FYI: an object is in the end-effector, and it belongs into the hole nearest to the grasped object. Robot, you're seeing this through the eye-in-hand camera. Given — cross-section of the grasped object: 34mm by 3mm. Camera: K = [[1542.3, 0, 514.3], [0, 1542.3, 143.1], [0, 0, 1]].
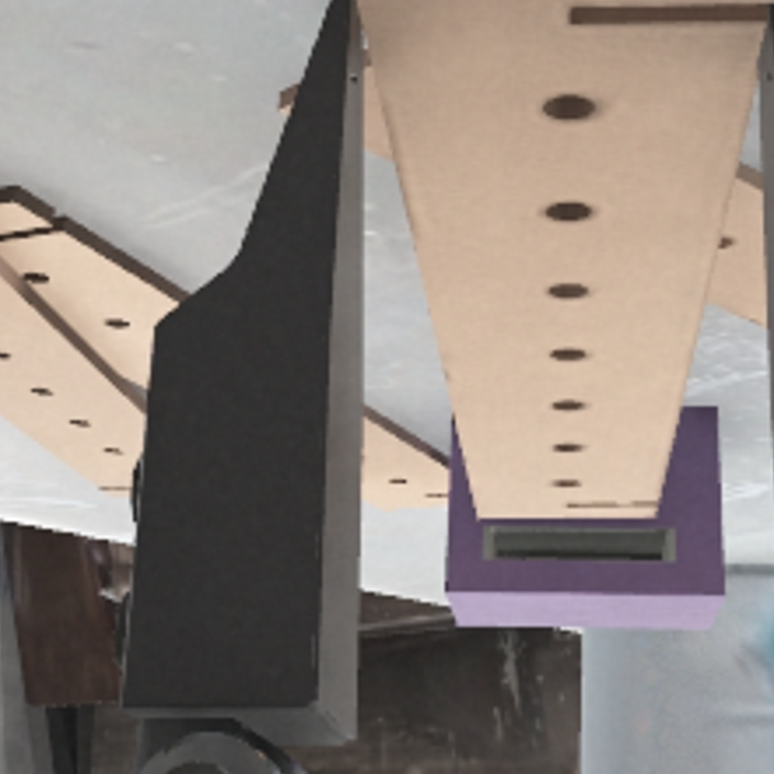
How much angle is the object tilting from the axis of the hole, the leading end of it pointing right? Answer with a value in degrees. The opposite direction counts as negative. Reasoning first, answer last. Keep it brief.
Leading end at (566, 510)
50 mm back along its center line: (566, 440)
If it were straight, that would be at (564, 438)
The difference has a component of 1.7 px right
At about 6.14 px/mm, that's 1.7 / 6.14 = 0.3 mm
Its tail end leans asin(0.3 / 50) = 0° that way
So: 0
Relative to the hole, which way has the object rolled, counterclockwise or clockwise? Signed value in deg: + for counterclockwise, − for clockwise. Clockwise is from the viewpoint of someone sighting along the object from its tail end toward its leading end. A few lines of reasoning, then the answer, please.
Across its leading end, its midline runs from (478, 510) to (655, 509)
Matched to the hole, that would run from (478, 508) to (655, 511)
So it's rolled about 1° counterclockwise
So: 1
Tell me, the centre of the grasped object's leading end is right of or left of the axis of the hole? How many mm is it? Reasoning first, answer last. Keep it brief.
Leading end at (566, 510), hole at (578, 543)
Gap along the axis ≈ 32.3 mm
Pushed straight in, it lands at (567, 545)
Its miss has a component of 11.6 px left
Scale that way ≈ 4.75 px/mm
Offset = 11.6 / 4.75 = 2.4 mm
So: 2.4 mm left
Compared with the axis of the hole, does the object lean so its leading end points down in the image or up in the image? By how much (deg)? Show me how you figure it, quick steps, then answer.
Leading end at (566, 510)
50 mm back along its center line: (566, 440)
If it were straight, that would be at (564, 438)
The difference has a component of 2.8 px down in the image
At about 6.02 px/mm, that's 2.8 / 6.02 = 0.5 mm
Its tail end leans asin(0.5 / 50) = 1° that way, so its leading end points up in the image
So: 1° up
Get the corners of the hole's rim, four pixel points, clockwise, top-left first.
(490, 527), (667, 529), (668, 560), (489, 558)
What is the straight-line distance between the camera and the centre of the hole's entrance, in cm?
33.6 cm
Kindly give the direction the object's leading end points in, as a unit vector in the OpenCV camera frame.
[0.03, 0.44, 0.90]
